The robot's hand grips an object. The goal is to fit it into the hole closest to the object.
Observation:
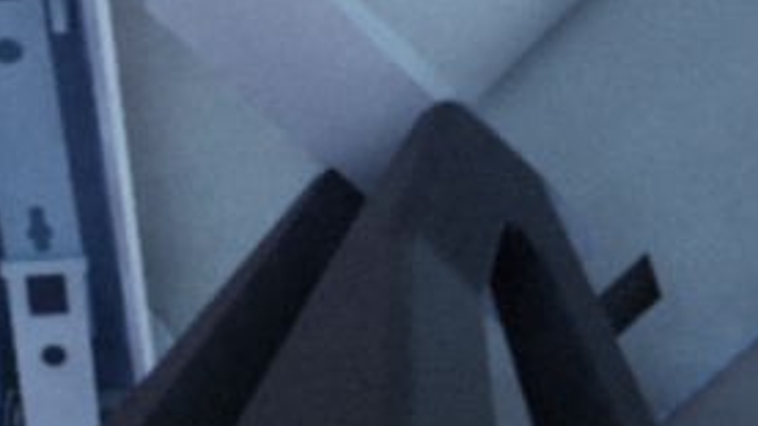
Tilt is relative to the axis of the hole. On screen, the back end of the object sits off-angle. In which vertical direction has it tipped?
Up
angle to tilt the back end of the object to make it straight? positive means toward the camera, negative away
-3°
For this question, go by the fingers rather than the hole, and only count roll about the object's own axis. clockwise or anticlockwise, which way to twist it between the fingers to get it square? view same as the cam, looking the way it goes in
clockwise
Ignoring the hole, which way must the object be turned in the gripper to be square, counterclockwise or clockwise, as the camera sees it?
It must be turned clockwise in the gripper.
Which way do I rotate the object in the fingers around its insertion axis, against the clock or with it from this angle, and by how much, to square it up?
With the clock, 12°
